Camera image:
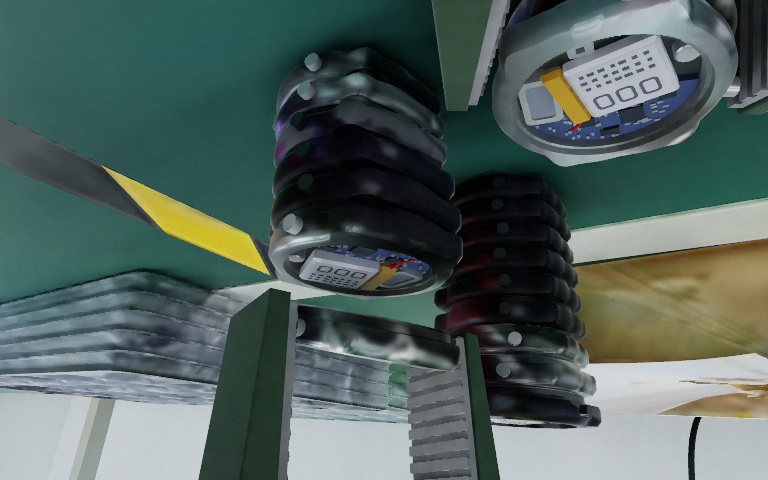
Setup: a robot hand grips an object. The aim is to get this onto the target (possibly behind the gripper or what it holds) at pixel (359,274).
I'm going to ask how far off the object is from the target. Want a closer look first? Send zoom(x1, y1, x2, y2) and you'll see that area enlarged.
zoom(200, 70, 610, 480)
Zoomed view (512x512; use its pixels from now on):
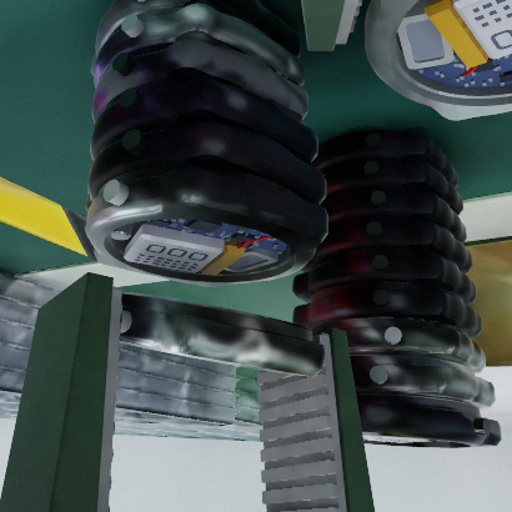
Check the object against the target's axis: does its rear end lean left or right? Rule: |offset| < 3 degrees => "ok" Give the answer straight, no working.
Left
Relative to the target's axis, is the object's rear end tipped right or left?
Left
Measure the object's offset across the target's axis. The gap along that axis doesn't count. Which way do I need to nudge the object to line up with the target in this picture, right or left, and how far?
Left, 3.5 mm
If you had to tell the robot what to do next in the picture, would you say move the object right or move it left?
I'd say move it left.
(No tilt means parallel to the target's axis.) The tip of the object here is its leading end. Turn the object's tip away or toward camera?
away
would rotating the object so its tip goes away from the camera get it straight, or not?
yes
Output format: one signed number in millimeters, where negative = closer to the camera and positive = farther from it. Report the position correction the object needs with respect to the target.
-10.9
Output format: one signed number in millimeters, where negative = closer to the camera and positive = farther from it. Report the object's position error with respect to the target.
10.9
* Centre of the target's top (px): [198, 255]
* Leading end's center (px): [211, 310]
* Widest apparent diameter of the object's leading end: 208 px
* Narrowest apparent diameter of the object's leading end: 10 px
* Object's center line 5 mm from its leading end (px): [206, 334]
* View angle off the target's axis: 71.8 degrees
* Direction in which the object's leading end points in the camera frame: [0.18, -0.96, 0.20]
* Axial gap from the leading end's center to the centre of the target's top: 8.2 mm
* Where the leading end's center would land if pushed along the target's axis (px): [214, 272]
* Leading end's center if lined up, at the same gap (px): [194, 295]
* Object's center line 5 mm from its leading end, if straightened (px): [208, 334]
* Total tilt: 12.1 degrees
